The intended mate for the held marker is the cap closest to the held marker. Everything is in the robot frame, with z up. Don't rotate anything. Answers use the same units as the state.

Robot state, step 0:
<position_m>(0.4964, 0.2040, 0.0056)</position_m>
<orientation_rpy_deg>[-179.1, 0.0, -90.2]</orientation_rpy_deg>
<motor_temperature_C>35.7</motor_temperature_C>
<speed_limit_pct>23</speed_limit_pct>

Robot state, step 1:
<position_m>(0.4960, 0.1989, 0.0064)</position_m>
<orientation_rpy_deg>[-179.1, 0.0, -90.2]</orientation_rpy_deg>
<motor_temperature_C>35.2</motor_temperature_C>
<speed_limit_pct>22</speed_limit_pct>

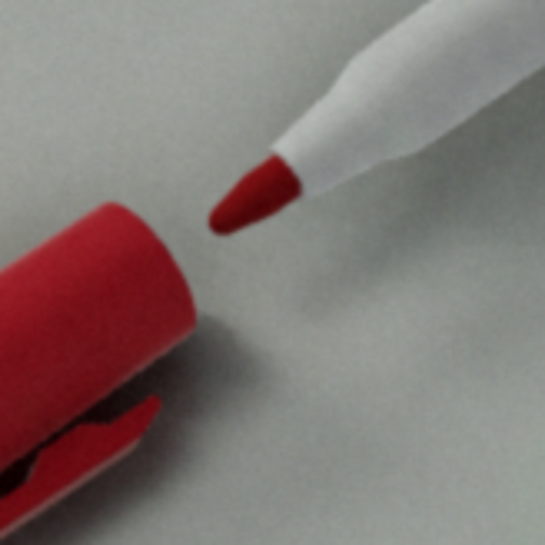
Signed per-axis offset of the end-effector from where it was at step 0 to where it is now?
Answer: (-0.0004, -0.0051, 0.0008)
